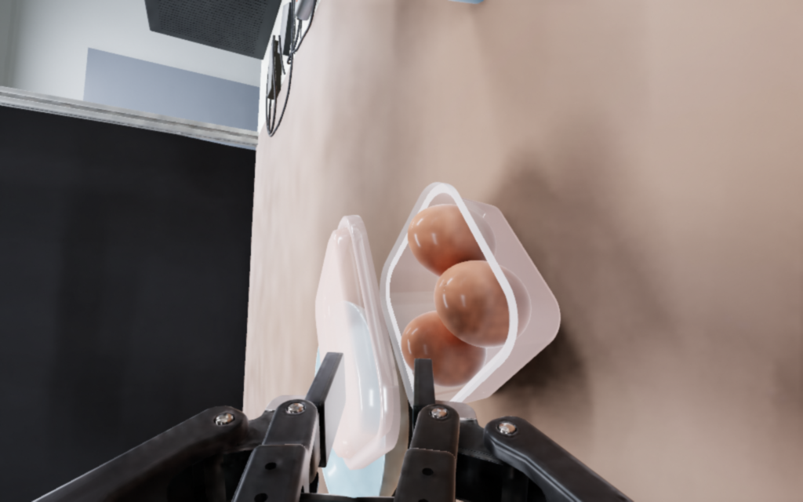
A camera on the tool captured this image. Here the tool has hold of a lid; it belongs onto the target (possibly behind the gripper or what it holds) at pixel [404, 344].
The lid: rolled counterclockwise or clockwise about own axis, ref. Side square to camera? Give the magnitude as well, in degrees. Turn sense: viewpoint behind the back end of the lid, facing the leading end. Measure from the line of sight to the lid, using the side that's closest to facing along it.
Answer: 20° counterclockwise
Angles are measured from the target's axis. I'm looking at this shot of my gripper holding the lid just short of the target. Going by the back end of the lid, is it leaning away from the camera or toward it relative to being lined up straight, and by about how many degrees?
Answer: Away from the camera, 8°
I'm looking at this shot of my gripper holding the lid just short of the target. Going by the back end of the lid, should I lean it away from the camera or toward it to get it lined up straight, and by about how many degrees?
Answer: Toward the camera, 8°
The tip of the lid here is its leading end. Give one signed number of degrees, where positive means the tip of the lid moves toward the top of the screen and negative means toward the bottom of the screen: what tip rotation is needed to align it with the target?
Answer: -4
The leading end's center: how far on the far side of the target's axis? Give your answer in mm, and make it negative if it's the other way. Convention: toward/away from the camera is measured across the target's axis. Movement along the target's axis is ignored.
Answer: 0.0
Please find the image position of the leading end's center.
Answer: (356, 343)
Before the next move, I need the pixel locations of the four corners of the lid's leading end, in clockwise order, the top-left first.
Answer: (358, 194), (410, 437), (354, 474), (330, 297)
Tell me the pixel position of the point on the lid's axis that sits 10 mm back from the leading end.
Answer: (336, 345)
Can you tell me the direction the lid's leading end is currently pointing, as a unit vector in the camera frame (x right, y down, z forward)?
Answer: [0.94, -0.03, 0.34]
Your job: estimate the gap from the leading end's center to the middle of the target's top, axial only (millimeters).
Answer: 26.4
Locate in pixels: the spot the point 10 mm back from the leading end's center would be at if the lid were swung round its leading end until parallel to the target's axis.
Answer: (336, 344)
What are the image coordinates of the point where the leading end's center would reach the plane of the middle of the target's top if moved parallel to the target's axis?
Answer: (404, 341)
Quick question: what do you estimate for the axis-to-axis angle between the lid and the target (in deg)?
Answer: 9
